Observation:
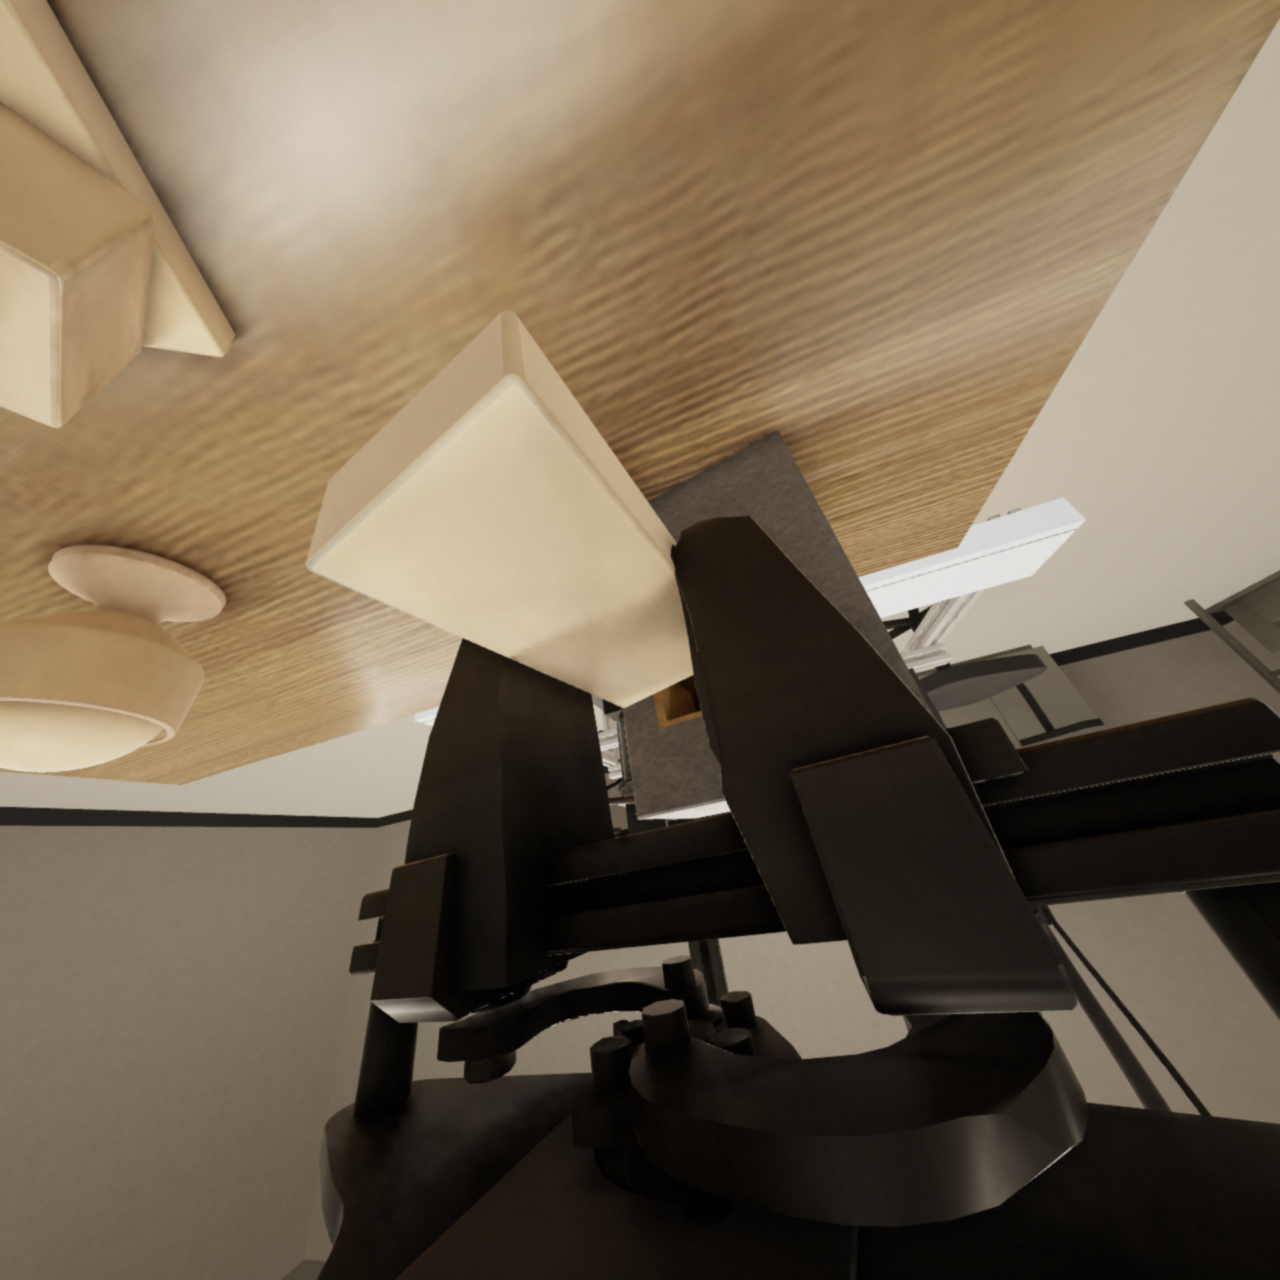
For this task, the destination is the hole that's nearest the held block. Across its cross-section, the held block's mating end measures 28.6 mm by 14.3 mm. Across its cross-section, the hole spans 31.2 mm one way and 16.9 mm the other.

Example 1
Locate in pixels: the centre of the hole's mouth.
(709, 678)

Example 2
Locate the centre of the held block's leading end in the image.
(670, 655)

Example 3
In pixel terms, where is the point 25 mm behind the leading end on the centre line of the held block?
(608, 605)

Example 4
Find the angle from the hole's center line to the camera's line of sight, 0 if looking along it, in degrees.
25.7

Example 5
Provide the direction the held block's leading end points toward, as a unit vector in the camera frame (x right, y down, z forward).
[0.48, 0.37, 0.80]

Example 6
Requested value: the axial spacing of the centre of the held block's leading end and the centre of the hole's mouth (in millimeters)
29.3

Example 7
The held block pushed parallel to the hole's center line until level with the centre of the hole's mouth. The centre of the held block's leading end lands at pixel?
(714, 690)

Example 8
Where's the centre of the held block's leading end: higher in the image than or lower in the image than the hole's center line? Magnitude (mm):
3.7 mm lower

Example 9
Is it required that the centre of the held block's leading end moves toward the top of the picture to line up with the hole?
Yes

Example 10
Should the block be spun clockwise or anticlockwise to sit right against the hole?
clockwise

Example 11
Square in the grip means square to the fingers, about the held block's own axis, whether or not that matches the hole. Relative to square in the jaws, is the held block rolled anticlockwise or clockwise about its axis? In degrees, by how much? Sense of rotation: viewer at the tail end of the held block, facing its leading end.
6.5° anticlockwise

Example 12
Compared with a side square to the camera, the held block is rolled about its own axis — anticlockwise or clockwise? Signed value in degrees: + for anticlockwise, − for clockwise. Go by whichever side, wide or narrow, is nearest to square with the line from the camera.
-26.7
